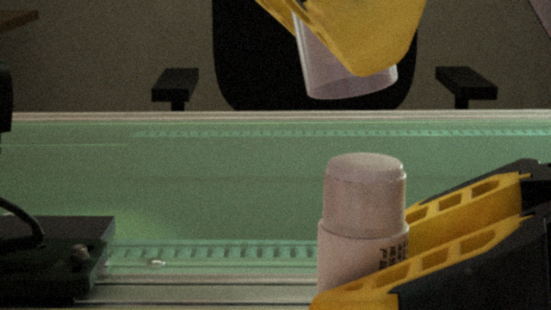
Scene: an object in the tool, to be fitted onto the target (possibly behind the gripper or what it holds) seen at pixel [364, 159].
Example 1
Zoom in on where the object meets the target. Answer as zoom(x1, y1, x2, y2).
zoom(260, 30, 460, 230)
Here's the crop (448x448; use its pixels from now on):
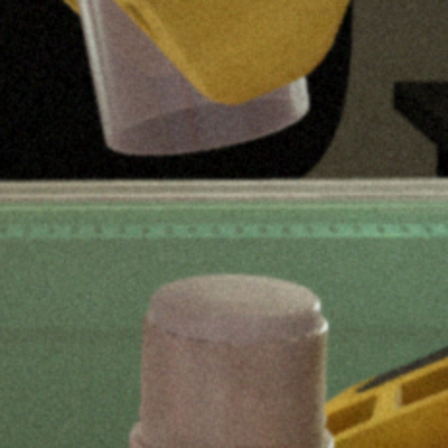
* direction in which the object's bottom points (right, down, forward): [0.19, 0.94, 0.28]
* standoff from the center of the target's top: 18.6 mm
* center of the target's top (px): x=234, y=289
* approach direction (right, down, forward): [0.00, 0.97, 0.24]
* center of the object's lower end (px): x=207, y=125
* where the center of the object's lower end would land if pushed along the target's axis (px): x=204, y=272

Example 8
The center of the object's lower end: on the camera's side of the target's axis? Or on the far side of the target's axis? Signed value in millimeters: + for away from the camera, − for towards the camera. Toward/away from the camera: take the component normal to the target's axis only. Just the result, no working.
8.6

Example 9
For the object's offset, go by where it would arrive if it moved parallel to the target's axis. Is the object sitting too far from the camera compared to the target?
Yes

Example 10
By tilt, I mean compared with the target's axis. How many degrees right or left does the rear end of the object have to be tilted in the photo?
11° right.

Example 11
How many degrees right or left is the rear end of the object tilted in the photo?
11° left.
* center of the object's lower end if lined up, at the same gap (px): x=238, y=138

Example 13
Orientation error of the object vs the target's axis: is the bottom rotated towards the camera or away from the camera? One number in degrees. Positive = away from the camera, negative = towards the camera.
4

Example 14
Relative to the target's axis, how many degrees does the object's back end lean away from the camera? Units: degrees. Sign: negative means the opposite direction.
-4
